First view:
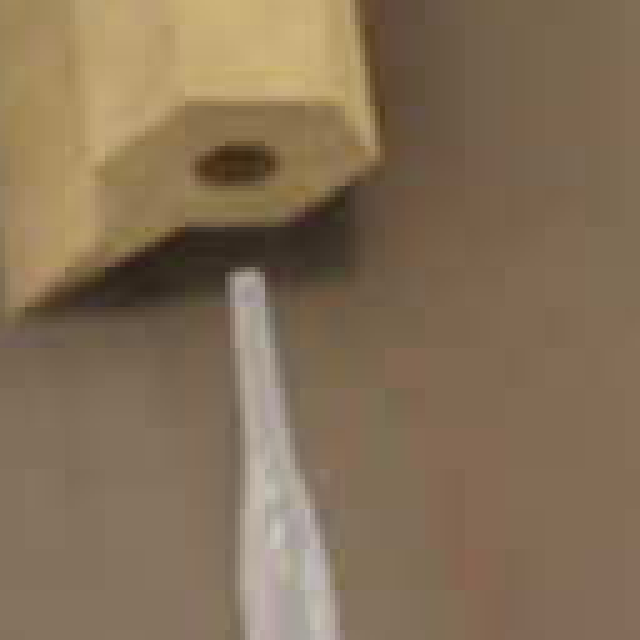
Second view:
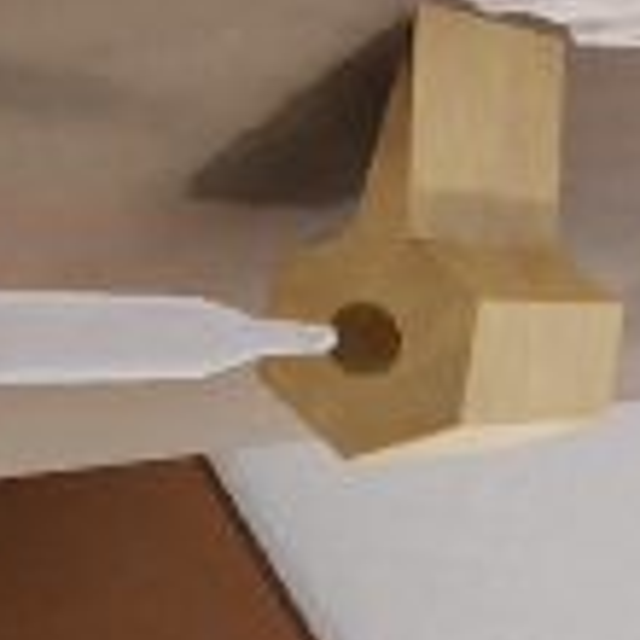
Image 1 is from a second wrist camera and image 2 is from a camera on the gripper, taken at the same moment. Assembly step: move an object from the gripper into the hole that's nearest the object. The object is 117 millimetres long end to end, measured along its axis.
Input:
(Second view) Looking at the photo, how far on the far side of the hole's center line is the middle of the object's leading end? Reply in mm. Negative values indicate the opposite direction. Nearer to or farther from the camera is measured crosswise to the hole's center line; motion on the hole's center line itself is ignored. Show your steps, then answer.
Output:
The second view: leading end at [323, 337], hole at [363, 339]
The first view: leading end at [245, 277], hole at [237, 166]
Let g be the gap along the axis, d the offset away from the second view's camera, and s the offset downward in the second view
s ≈ -0.2 mm
In the second view it looks 3.7 mm out along the axis: 0.4 g + 0.92 d = 3.7
In the first view it looks 9.1 mm out along the axis: 0.88 g + 0.25 d - 0.4 s = 9.1
Solving: g = 10.4 mm, d = -0.5 mm
Answer: -0.5

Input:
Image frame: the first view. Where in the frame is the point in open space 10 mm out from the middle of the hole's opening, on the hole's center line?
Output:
[251, 274]

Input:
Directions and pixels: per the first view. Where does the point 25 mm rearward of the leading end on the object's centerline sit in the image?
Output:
[281, 562]

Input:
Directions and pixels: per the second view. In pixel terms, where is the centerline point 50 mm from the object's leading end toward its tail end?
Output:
[54, 336]

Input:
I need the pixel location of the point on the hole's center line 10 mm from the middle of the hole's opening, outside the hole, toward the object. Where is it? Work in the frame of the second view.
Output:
[320, 339]

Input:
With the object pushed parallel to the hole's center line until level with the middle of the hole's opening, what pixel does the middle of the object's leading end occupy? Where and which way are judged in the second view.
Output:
[367, 337]

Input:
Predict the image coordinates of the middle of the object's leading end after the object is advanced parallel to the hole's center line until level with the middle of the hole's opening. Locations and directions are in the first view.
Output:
[231, 166]
